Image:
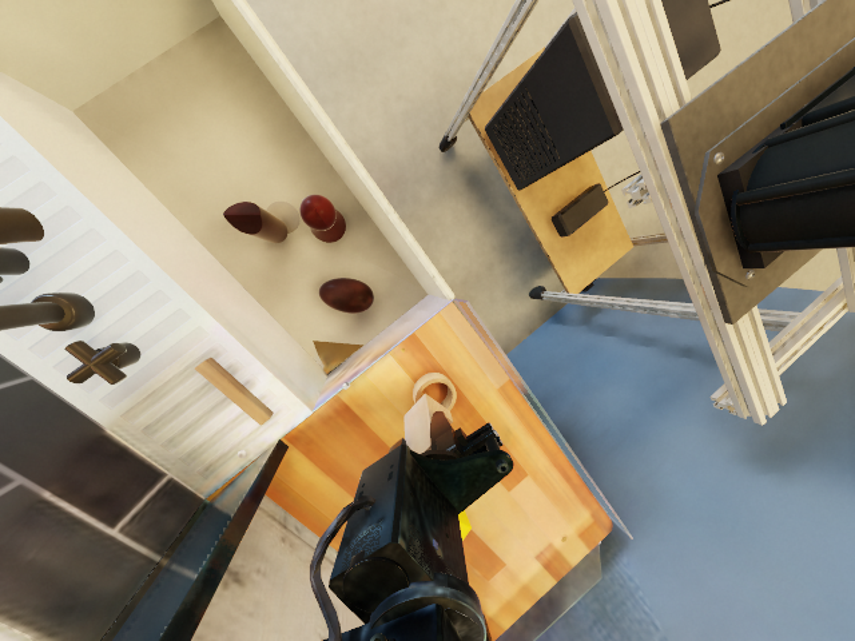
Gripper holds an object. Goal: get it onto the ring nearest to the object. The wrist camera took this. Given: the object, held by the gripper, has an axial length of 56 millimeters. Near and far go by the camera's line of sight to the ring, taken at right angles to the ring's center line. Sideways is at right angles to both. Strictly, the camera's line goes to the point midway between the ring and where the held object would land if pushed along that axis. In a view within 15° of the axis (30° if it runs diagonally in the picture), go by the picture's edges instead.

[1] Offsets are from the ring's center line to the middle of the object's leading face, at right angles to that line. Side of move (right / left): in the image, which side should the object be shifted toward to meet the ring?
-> Right
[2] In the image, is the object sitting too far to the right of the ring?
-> No
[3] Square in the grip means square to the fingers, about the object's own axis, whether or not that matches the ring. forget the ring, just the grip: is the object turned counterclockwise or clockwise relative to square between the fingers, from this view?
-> counterclockwise
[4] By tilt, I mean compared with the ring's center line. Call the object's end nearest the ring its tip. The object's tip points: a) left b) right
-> b
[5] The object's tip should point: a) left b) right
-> a
